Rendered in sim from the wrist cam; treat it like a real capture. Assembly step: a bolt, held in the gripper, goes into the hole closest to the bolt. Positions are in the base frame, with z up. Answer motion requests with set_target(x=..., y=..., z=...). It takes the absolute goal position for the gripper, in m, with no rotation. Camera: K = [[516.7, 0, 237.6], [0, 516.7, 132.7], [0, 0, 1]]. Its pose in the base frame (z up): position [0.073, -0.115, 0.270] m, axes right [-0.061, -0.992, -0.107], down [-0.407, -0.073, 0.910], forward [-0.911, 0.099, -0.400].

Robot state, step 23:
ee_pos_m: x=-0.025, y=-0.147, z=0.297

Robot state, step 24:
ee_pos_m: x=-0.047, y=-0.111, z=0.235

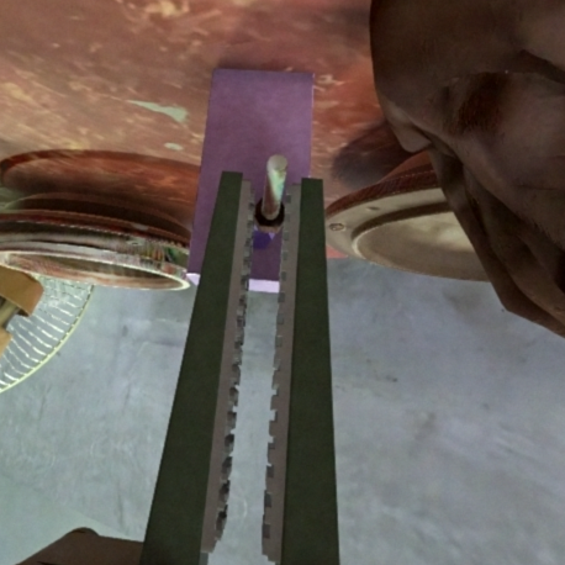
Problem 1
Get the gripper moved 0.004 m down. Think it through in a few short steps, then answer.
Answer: Now at x=-0.047, y=-0.111, z=0.235
Move by x=0.000, y=0.000, z=-0.004
x: -0.047 + 0.000 = -0.047
y: -0.111 + 0.000 = -0.111
z: 0.235 - 0.004 = 0.231
Answer: set_target(x=-0.047, y=-0.111, z=0.231)

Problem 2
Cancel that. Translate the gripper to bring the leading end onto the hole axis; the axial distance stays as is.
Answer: set_target(x=-0.047, y=-0.107, z=0.233)
